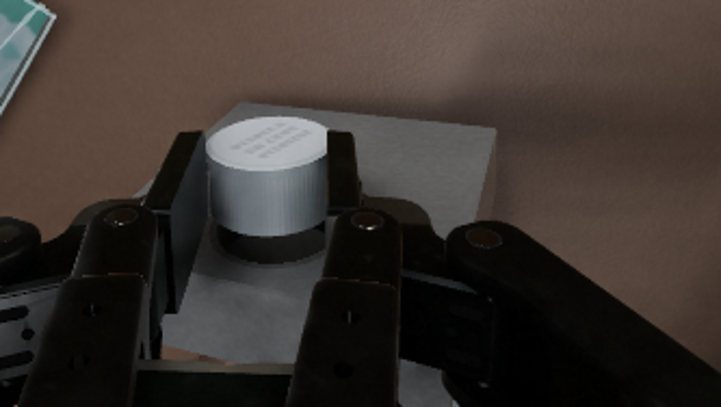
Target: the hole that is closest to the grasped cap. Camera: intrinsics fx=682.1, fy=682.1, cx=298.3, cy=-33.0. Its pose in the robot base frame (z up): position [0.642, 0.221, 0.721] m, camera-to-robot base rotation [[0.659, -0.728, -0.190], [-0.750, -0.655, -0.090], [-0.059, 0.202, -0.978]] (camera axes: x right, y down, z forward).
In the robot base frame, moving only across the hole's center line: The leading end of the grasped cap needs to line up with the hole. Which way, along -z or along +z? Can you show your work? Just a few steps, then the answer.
Move right ≈ 0.7 mm, along [0.70, -0.71, -0.13]
Move farther from the camera ≈ 6.3 mm, along [-0.09, 0.09, -0.99]
z: 0.7 × -0.13 + 6.3 × -0.99 = -6.3 mm
So: -z
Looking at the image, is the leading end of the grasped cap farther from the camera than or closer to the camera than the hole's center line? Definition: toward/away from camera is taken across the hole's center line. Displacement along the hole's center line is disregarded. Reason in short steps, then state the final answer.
Leading end at (273, 201), hole at (278, 225)
Gap along the axis ≈ 10.1 mm
Pushed straight in, it lands at (276, 240)
Its miss has a component of 14.9 px closer to the camera
Scale that way ≈ 2.35 px/mm
Offset = 14.9 / 2.35 = 6.3 mm
So: Closer
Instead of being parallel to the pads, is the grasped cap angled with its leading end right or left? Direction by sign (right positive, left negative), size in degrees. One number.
3
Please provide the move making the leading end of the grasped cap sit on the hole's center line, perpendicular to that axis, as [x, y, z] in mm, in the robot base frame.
[-0.1, 0.1, -6.4]
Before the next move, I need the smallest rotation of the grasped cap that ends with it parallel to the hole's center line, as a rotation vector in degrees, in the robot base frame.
[2, -2, 1]
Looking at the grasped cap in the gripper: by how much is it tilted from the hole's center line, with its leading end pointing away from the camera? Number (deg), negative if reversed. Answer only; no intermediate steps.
-2
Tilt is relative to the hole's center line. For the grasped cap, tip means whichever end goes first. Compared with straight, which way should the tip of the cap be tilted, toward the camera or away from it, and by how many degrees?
Away from the camera, 2°
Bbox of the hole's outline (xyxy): [216, 192, 339, 263]
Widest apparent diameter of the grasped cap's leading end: 126 px
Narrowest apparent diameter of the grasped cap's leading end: 62 px
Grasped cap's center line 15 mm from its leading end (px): (270, 142)
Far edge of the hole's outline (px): (275, 193)
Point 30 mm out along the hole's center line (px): (270, 112)
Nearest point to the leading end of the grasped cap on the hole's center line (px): (275, 187)
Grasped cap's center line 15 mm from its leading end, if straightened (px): (269, 143)
